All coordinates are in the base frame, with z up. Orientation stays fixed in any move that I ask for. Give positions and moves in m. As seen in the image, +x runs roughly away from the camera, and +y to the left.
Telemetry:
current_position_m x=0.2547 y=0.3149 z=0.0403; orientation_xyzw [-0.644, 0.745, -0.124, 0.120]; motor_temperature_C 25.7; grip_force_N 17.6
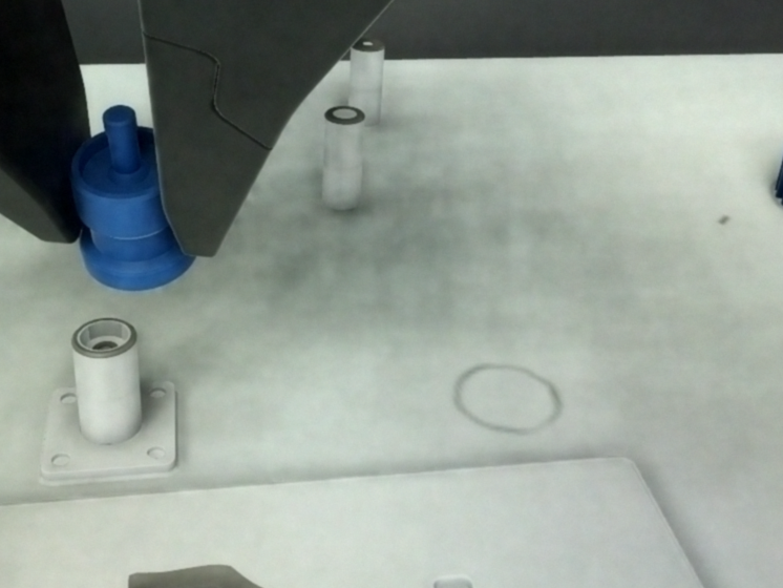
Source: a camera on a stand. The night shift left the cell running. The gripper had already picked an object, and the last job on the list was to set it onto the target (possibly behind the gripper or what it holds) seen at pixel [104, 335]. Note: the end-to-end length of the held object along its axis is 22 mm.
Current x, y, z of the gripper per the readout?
x=0.2547 y=0.3149 z=0.0403

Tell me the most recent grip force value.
17.6 N

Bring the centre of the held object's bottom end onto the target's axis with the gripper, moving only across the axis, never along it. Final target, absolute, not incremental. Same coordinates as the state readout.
x=0.2550 y=0.3204 z=0.0403

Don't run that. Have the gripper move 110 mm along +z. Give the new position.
x=0.2547 y=0.3149 z=0.1503
